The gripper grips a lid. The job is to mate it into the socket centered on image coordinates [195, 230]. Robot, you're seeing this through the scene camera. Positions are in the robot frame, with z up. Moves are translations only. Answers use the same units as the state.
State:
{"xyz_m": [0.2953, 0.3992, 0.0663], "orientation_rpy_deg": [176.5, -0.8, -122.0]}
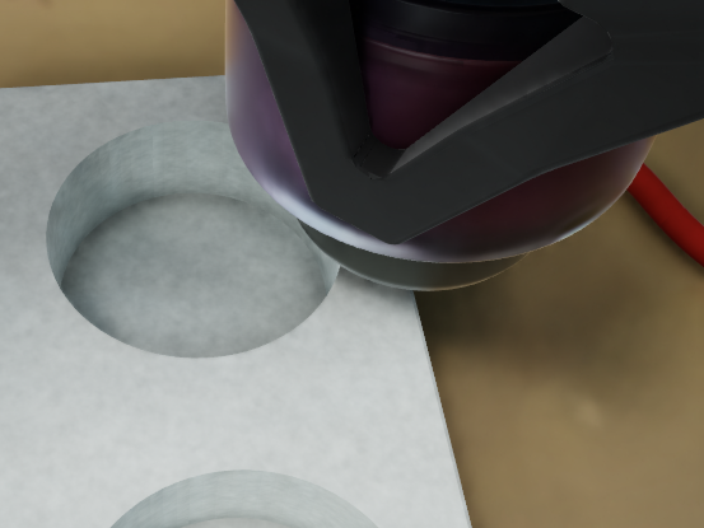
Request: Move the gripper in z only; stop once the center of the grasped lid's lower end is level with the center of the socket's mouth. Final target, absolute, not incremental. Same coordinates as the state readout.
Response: [0.2953, 0.3992, 0.0625]

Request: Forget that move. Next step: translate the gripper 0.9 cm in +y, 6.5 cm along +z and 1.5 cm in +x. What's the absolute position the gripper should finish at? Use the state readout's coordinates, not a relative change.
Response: [0.3103, 0.4082, 0.1313]
